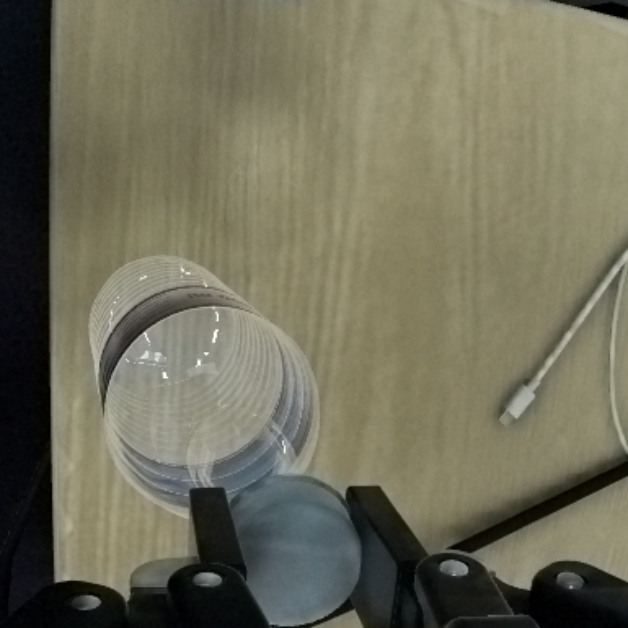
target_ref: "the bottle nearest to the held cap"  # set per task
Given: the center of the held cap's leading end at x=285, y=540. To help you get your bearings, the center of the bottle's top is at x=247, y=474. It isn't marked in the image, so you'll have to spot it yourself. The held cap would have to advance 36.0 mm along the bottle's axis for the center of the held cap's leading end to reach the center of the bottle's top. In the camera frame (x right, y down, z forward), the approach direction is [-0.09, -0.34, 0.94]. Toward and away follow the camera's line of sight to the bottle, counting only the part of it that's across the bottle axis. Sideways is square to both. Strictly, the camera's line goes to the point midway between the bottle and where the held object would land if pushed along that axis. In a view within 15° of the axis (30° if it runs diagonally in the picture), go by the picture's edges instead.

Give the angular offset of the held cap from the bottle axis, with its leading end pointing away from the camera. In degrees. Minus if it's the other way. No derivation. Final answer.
2.6
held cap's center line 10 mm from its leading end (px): x=293, y=562
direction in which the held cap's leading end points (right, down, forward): [-0.01, -0.34, 0.94]
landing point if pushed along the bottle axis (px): x=248, y=475

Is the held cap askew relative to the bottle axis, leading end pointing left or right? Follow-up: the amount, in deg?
right, 4.2°

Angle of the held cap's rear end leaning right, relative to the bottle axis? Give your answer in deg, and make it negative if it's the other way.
-4.2
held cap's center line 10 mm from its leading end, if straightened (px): x=298, y=562
